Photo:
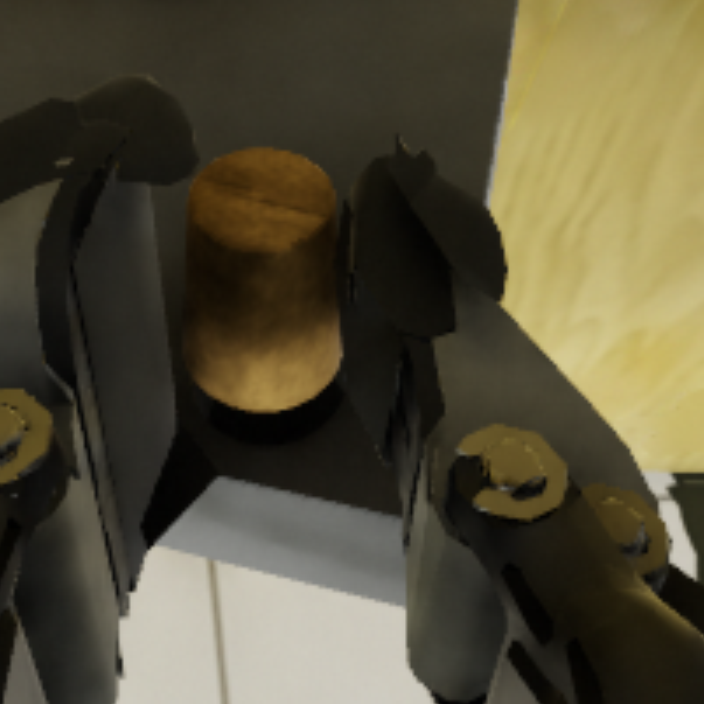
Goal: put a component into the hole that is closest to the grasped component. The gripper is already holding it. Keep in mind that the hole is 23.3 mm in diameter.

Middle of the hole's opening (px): (269, 370)
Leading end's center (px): (262, 344)
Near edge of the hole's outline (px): (283, 444)
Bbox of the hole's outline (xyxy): [190, 301, 349, 446]
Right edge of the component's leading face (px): (341, 334)
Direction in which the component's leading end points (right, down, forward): [0.02, 0.70, 0.71]
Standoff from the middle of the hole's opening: 7.9 mm
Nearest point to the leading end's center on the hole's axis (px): (263, 344)
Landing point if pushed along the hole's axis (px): (267, 370)
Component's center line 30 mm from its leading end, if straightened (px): (237, 220)
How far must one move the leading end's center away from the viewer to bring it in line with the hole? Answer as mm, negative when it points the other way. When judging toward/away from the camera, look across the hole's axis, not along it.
0.0
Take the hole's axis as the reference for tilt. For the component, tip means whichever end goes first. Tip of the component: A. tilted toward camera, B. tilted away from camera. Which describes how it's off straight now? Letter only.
A
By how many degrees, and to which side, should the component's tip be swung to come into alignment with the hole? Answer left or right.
6.4 degrees, right
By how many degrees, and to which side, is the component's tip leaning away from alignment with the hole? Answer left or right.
6.4 degrees, left
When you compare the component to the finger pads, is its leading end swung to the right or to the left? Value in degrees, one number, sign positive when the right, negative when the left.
-0.6
